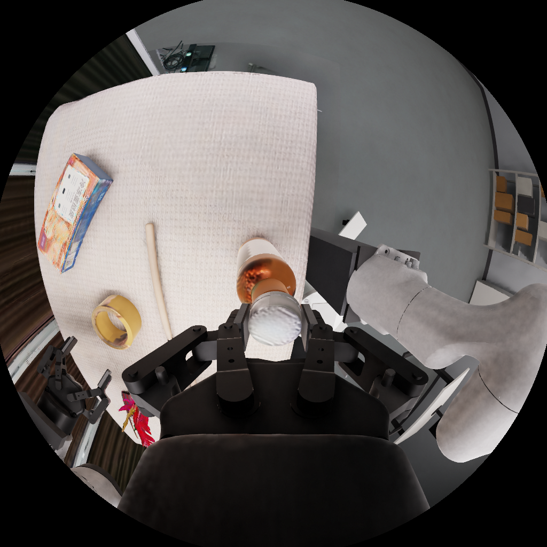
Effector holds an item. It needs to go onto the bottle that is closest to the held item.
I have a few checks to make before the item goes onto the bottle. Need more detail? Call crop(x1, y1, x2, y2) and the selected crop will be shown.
crop(230, 260, 330, 360)
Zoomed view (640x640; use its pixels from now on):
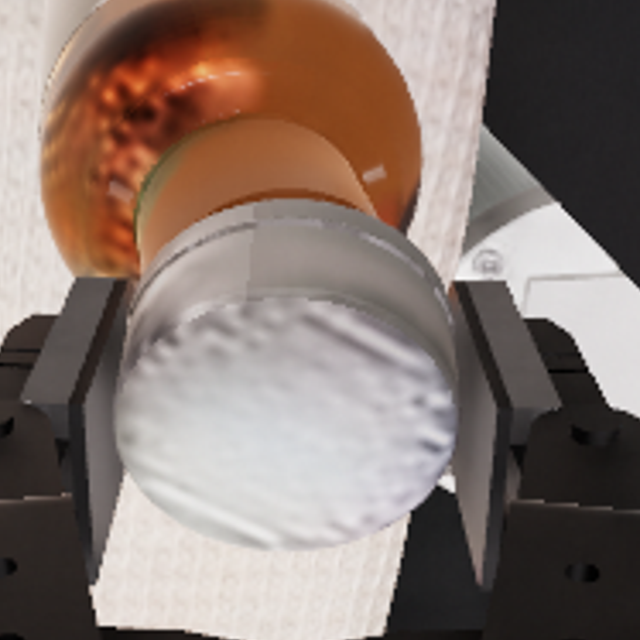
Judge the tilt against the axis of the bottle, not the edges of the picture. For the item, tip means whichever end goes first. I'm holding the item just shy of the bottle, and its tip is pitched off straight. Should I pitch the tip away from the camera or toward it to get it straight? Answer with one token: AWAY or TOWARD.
AWAY
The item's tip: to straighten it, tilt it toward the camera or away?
Away, by 2°.
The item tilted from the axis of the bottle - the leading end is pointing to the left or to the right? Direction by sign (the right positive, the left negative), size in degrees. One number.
13
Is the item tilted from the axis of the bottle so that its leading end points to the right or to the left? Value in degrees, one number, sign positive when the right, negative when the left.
13
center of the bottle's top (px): (278, 308)
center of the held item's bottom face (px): (290, 337)
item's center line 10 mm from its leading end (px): (290, 388)
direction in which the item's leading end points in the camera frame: [0.01, -0.43, 0.90]
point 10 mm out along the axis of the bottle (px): (294, 347)
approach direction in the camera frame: [-0.19, -0.33, 0.93]
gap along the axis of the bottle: 7.7 mm
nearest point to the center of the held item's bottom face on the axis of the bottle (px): (290, 337)
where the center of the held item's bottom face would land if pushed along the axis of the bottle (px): (278, 307)
